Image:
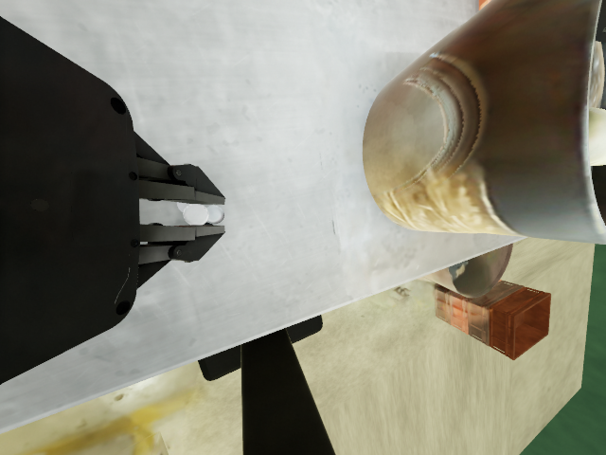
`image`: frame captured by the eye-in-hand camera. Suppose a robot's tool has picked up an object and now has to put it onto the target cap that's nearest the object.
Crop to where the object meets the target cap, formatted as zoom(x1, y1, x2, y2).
zoom(130, 160, 230, 260)
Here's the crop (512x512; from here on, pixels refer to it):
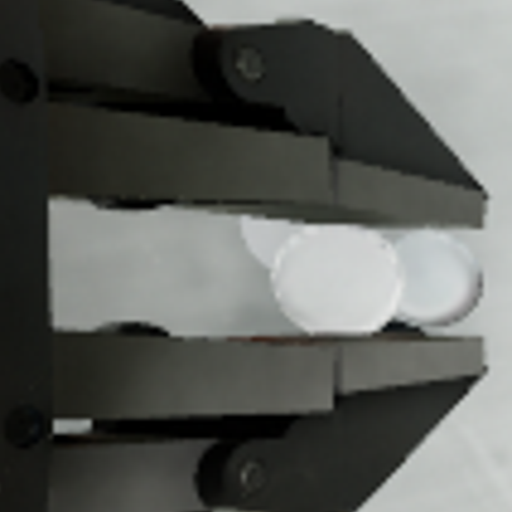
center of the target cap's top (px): x=429, y=280
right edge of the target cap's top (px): x=482, y=279
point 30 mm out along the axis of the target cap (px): x=408, y=288
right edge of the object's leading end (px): x=405, y=279
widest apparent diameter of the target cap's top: 108 px
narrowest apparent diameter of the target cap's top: 97 px
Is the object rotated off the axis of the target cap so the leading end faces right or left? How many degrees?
Hard to tell from this view: somewhere between 57.0° left and 16.0° right. A closer look or another angle would help.
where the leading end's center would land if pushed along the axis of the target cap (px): x=370, y=274
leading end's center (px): x=341, y=280
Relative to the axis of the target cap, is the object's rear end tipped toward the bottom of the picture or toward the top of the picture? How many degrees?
Can't tell exactly from this view: somewhere between 37.0° up and 42.0° down. A closer look or another angle would help.
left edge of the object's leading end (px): x=274, y=281
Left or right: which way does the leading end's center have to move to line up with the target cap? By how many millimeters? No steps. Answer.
right, 10.4 mm
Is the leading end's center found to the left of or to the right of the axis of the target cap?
left
